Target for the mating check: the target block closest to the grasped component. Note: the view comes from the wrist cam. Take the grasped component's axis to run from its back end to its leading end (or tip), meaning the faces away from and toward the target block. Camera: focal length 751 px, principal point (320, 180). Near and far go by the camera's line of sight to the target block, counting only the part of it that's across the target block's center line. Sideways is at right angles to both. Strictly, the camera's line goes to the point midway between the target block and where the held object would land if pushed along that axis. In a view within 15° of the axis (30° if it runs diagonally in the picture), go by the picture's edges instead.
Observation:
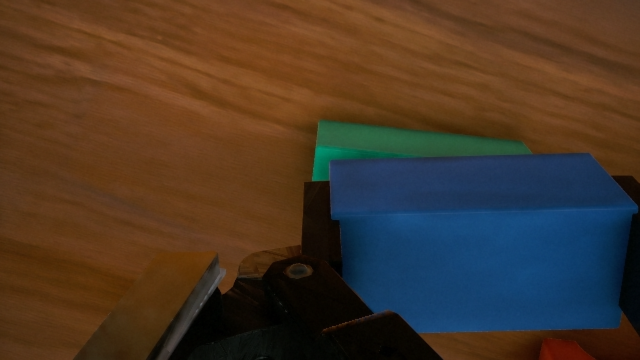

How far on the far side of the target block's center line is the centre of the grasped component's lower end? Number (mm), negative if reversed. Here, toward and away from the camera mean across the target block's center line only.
-3.9

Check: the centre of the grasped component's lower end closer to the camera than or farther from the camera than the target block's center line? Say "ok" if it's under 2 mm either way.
Closer

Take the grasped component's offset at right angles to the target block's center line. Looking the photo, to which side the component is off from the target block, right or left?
Right

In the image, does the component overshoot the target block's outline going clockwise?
No.

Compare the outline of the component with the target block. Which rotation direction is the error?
Counterclockwise

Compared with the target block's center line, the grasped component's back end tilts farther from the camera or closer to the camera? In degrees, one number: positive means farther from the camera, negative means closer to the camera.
6

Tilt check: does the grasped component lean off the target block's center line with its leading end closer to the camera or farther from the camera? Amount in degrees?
6 deg closer
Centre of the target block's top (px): (424, 211)
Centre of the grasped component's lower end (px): (456, 211)
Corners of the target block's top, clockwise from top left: (315, 145), (550, 170), (528, 273), (304, 249)
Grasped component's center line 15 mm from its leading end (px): (468, 241)
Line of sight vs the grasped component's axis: 28 deg
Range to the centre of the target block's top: 19.7 cm

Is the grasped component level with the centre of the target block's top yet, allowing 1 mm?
No
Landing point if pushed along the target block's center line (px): (447, 188)
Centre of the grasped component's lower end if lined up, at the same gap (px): (432, 235)
